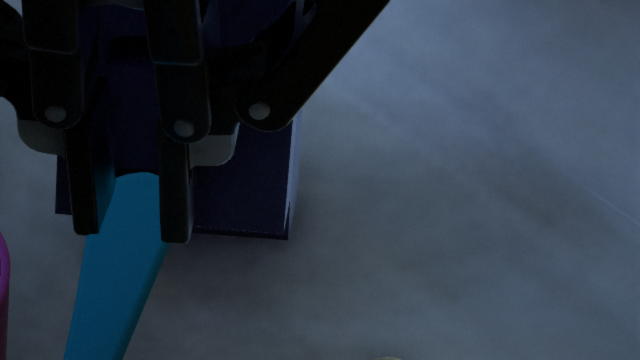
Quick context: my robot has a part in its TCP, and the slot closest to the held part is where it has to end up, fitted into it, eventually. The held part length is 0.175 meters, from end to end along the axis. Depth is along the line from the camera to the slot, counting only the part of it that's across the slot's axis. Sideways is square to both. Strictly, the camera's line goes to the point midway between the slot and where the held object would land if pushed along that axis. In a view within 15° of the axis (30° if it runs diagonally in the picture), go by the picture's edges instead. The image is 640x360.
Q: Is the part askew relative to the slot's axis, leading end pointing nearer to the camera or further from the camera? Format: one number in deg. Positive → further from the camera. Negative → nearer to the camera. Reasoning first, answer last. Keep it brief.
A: If it were straight, the part would be seen about 17° from end-on
It's seen about 39° from end-on
Its back end leans 39 - 17 = 22° further from the camera, so its leading end points nearer to the camera
Answer: -22

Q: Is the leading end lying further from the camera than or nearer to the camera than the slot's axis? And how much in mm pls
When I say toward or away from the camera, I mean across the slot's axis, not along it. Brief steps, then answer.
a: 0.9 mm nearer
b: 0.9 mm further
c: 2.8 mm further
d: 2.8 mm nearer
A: Leading end at (146, 178), slot at (144, 184)
Gap along the axis ≈ 2.5 mm
Pushed straight in, it lands at (148, 175)
Its miss has a component of 9.6 px nearer to the camera
Scale that way ≈ 3.4 px/mm
Offset = 9.6 / 3.4 = 2.8 mm
Answer: d

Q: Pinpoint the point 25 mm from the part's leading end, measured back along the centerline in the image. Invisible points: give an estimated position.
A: (129, 235)

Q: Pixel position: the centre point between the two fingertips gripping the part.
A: (136, 215)

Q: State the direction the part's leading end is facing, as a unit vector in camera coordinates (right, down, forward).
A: [0.08, -0.61, 0.79]
